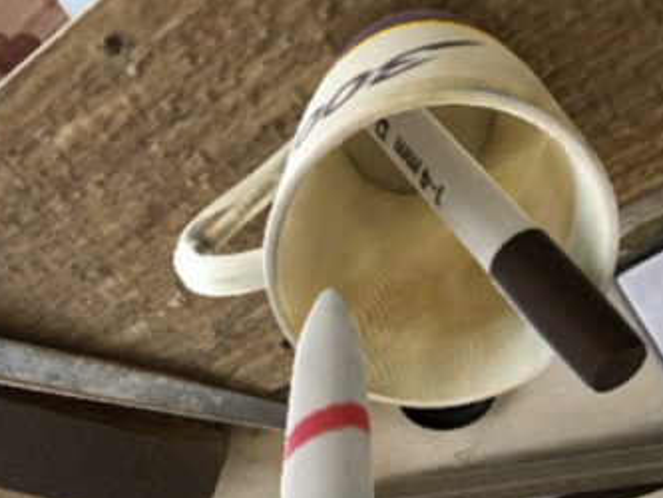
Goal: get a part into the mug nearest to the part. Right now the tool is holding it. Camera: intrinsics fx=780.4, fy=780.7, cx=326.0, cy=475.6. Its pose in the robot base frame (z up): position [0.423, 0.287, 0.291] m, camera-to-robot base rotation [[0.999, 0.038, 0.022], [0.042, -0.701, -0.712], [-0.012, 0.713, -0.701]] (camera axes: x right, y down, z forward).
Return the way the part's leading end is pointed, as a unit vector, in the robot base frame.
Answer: [0.00, 0.11, -0.99]

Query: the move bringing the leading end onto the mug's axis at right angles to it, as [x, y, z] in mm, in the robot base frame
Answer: [25.8, -1.6, 0.0]

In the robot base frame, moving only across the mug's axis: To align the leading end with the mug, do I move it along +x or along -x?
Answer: +x

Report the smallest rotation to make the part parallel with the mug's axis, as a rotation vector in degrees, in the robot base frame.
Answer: [-6, 0, 0]

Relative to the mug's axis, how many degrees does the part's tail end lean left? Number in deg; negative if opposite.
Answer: 0.8

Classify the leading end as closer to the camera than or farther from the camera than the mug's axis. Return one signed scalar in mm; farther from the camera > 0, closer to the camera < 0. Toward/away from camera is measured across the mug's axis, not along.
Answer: -5.8

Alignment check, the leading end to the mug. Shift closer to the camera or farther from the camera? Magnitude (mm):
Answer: 5.8 mm farther

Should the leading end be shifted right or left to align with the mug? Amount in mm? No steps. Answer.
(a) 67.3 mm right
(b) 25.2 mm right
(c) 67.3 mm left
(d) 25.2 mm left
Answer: b

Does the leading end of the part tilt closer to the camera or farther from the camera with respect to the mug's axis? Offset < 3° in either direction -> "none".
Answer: Closer
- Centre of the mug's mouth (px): x=436, y=271
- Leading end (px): x=330, y=290
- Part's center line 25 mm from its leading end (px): x=329, y=366
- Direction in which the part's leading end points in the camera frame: [0.01, -0.78, 0.62]
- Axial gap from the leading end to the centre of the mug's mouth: 12.9 mm
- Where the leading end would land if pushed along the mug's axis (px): x=330, y=261
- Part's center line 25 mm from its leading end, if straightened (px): x=329, y=356
